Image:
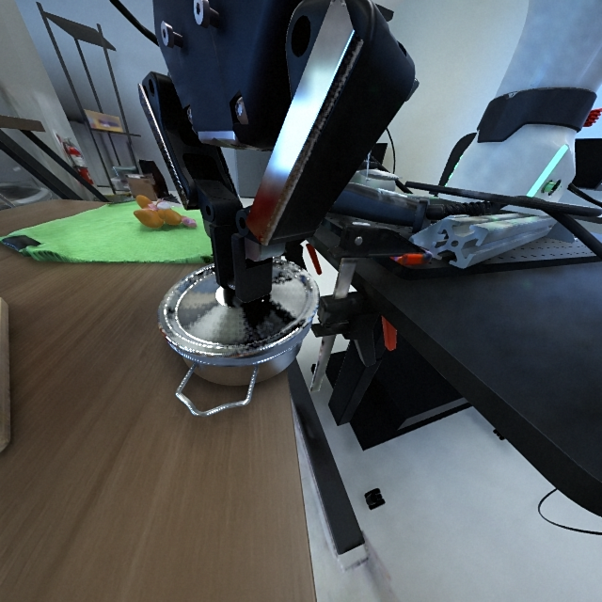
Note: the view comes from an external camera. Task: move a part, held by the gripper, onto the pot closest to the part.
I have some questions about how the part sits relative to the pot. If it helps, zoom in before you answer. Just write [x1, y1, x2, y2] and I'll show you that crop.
[80, 210, 390, 520]
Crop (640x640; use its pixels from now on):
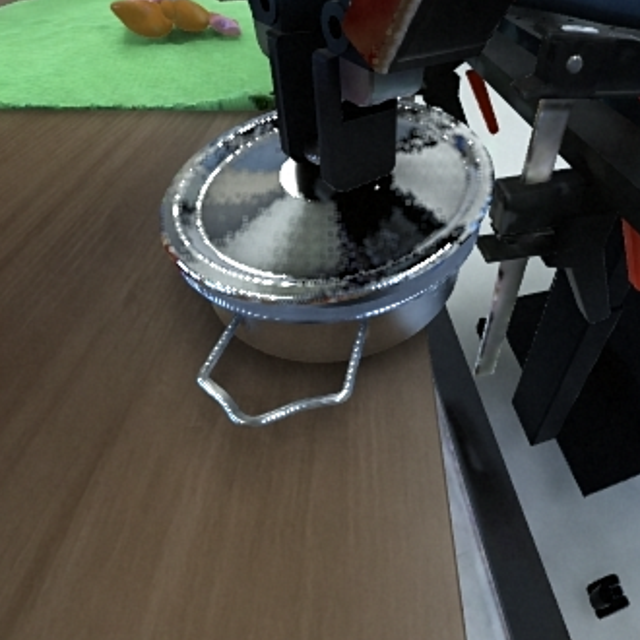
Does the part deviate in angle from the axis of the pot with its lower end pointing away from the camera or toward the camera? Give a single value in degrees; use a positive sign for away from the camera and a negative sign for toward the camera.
3
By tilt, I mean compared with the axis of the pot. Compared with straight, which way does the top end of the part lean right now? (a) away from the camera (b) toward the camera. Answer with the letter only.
b
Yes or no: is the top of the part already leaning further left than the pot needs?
yes
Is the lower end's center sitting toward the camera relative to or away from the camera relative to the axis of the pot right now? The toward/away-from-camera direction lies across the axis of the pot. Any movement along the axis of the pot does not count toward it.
toward
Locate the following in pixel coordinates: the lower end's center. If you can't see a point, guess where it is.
(340, 177)
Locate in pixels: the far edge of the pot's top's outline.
(334, 132)
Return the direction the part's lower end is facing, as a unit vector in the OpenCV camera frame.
[-0.01, 0.77, 0.63]
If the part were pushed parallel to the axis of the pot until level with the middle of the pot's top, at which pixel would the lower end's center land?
(342, 207)
